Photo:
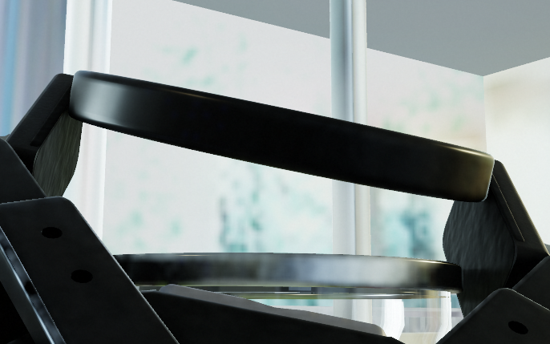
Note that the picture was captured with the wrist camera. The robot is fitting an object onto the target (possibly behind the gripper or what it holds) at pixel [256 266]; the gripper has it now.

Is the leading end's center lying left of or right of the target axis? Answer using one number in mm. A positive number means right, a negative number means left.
3.4
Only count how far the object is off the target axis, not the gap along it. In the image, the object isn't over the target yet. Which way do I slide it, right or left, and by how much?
Left, 3.4 mm
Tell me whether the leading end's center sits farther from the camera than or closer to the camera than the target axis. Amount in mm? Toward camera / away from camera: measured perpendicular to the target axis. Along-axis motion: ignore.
Unclear from this view: somewhere between 10.0 mm closer and 5.0 mm farther. I'd look again from closer, or from another side.
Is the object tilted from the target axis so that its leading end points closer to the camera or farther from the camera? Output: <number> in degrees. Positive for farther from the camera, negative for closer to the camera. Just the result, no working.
13.0
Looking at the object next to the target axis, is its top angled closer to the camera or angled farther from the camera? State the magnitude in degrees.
13.0 deg closer
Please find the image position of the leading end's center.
(274, 157)
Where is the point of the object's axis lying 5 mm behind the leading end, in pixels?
(279, 132)
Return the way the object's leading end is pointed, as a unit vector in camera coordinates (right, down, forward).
[-0.20, 0.98, 0.04]
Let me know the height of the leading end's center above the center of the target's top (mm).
21.4
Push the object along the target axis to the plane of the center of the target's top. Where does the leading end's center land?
(274, 266)
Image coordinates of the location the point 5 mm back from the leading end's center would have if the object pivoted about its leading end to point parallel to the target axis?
(274, 132)
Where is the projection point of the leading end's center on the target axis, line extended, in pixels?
(257, 155)
